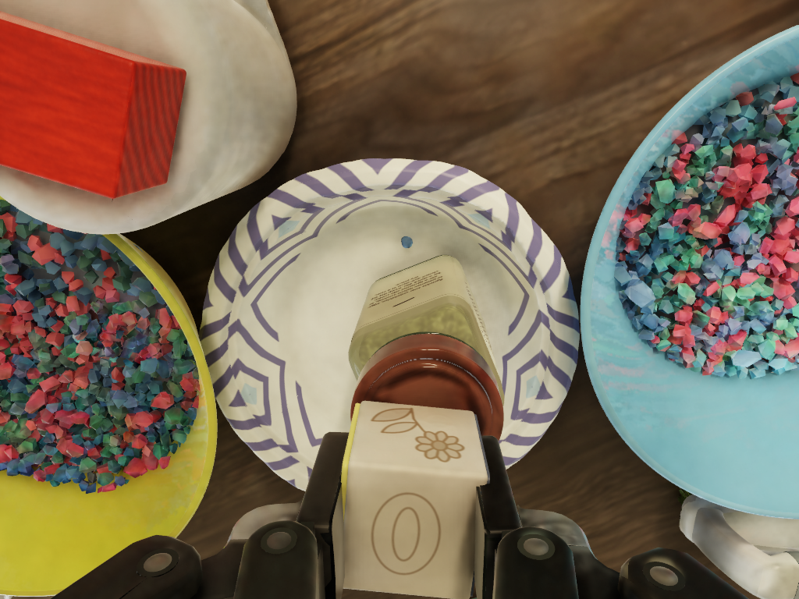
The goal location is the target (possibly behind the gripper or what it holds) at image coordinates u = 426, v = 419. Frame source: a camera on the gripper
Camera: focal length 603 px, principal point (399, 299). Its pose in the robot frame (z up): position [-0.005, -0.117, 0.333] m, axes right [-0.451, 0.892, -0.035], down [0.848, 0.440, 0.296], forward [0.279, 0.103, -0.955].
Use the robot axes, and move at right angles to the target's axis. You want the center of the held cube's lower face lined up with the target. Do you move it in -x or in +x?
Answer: -x
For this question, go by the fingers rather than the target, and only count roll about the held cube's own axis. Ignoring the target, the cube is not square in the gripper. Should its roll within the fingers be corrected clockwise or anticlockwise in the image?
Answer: Anticlockwise
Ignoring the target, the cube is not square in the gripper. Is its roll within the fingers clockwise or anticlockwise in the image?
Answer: Clockwise
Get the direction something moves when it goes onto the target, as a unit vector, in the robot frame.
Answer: [0.00, 0.00, -1.00]
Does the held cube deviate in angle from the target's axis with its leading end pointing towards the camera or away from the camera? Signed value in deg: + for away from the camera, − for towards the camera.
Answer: 2
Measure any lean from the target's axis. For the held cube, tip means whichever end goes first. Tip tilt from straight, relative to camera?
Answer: 2° away from the camera.
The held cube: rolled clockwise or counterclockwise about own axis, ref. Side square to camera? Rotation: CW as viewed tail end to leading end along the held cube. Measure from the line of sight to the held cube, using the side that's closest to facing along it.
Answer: Clockwise
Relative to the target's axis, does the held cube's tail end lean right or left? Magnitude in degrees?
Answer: 1 deg right
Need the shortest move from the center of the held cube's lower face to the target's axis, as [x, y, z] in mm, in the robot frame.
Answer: [-1.8, 3.9, 0.0]
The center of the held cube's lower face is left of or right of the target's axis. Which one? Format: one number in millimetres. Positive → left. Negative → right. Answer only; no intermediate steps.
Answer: 4
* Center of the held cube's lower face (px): (410, 458)
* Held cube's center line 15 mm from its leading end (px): (409, 492)
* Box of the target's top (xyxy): [349, 348, 504, 486]
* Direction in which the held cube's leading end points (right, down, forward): [0.02, -0.26, 0.97]
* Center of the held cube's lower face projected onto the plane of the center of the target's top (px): (411, 419)
